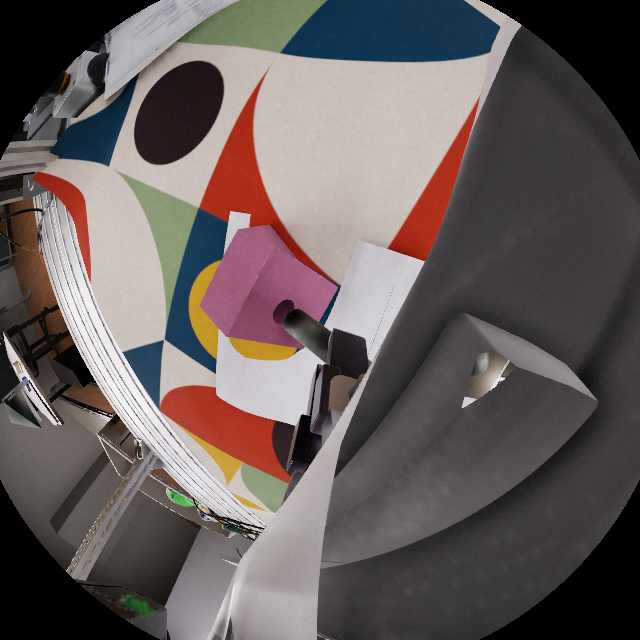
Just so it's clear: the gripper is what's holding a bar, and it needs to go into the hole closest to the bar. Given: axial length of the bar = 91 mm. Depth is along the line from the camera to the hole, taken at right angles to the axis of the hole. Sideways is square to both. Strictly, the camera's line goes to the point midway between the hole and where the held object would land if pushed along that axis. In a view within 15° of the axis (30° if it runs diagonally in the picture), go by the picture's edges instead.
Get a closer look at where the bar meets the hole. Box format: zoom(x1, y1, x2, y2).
zoom(250, 280, 350, 380)
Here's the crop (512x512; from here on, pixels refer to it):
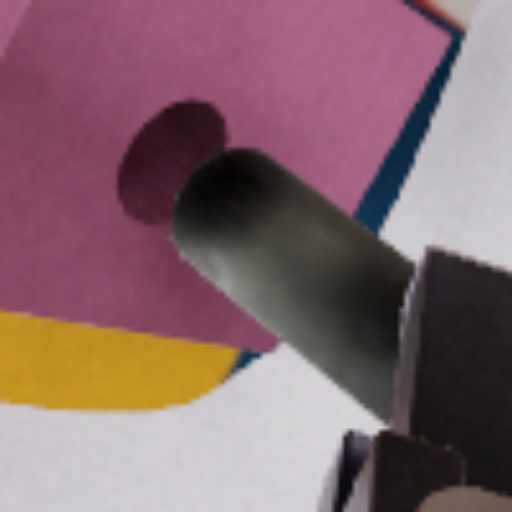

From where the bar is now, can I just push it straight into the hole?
Not yet. Tilt the bar's rear end 2.2 degrees up in the image and 3.6 degrees closer to the camera, pivoting on its leading end. Shift the bar 1.8 mm closer to the camera. Then push it straight in.

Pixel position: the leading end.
(202, 187)

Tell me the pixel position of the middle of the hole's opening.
(174, 163)

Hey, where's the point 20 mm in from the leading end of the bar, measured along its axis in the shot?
(321, 282)

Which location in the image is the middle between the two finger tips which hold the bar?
(453, 388)

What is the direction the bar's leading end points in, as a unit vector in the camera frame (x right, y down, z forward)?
[-0.71, -0.52, 0.47]

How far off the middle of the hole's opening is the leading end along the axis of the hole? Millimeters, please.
4.2 mm

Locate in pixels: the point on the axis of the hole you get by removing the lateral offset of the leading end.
(197, 179)

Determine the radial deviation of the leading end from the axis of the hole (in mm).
1.8

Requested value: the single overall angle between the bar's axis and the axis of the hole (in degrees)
4.2
